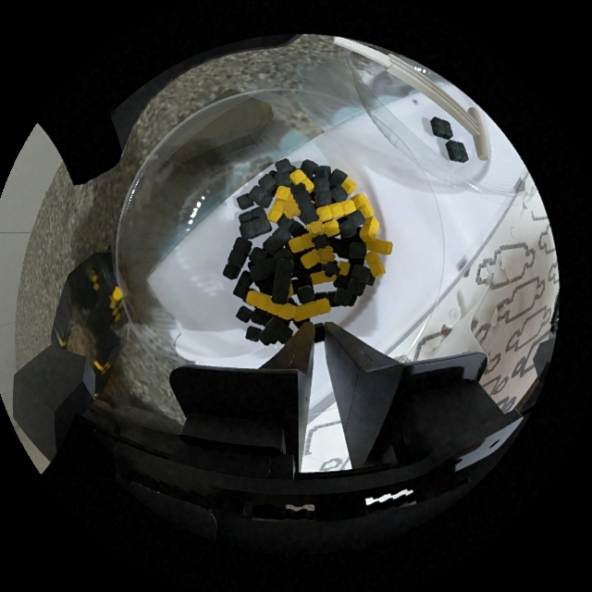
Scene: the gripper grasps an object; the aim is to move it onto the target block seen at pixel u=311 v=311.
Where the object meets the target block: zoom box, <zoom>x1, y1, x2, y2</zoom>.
<zoom>250, 270, 350, 370</zoom>
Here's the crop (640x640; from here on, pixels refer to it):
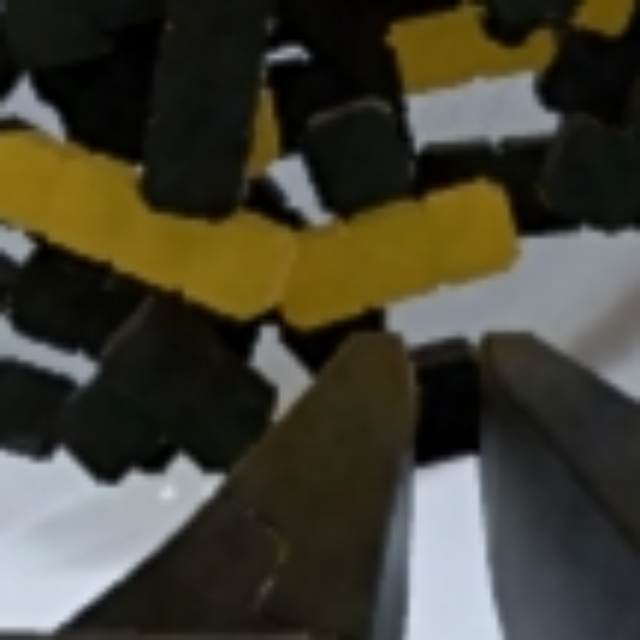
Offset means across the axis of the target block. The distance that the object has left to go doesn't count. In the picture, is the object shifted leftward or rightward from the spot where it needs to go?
It's shifted rightward.
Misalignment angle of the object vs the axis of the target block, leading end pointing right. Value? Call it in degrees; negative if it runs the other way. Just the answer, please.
-3
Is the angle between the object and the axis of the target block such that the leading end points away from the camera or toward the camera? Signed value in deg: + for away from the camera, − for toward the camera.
1
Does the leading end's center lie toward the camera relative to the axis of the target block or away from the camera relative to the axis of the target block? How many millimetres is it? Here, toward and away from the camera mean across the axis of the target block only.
10.6 mm away
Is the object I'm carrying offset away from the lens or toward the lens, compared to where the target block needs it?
It's offset away from the lens.
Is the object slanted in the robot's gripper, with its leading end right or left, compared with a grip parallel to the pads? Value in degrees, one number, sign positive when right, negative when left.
0
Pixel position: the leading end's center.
(437, 389)
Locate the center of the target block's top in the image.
(395, 262)
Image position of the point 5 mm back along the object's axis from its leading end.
(442, 407)
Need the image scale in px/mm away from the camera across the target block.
11.4
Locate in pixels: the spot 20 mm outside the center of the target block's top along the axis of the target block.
(399, 325)
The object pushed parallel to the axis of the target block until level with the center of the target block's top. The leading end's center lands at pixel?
(435, 376)
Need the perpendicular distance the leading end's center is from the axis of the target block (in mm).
10.8
